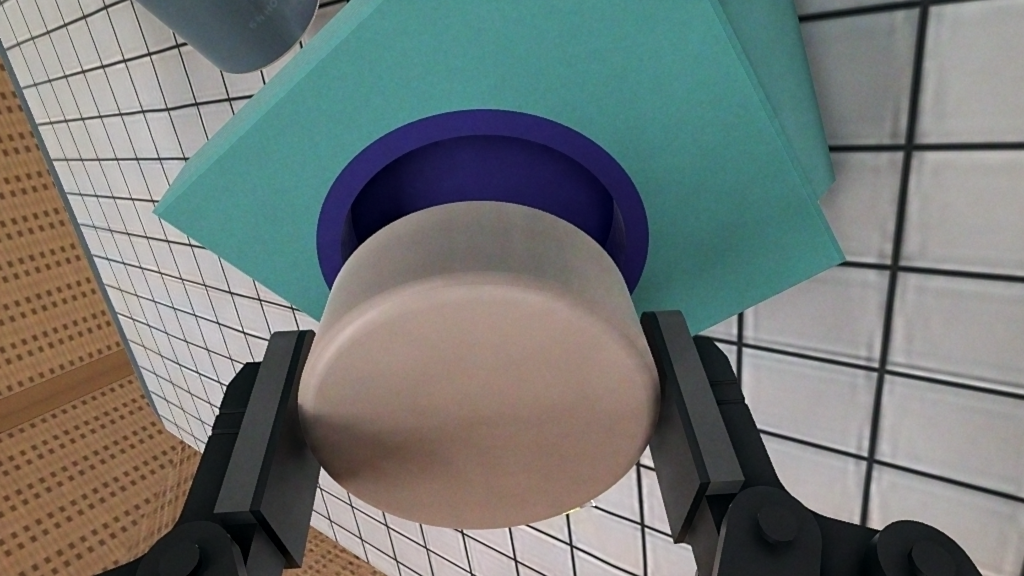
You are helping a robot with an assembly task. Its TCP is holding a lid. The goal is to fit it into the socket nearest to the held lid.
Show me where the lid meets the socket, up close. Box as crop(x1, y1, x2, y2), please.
crop(320, 36, 860, 576)
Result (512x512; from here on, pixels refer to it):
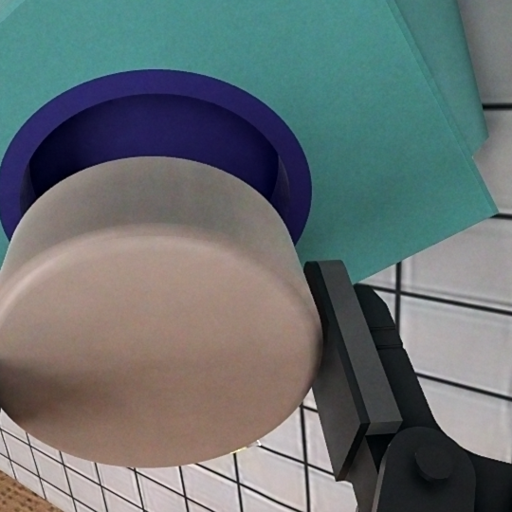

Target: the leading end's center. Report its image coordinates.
[153, 283]

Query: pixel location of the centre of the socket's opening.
[156, 215]

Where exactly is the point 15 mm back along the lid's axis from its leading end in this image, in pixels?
[153, 331]

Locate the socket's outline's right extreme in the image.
[288, 212]

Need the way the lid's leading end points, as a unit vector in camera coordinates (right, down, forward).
[-0.05, -0.58, 0.81]

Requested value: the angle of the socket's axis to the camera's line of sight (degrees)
40.1

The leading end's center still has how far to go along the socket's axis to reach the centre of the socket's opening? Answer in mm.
22.4 mm

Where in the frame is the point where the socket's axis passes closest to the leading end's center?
[158, 280]

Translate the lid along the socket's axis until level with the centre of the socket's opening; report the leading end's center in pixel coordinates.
[151, 218]

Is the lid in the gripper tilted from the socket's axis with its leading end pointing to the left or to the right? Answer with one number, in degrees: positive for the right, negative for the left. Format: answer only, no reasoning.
0.3

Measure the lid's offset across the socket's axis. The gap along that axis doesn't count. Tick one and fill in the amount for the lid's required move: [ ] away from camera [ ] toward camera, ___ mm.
Toward camera, 1.1 mm

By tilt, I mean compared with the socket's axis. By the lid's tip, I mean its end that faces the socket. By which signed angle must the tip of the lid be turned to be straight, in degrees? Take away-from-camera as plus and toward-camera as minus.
-7.1°

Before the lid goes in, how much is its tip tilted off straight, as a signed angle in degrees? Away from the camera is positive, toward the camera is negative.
+7.1°
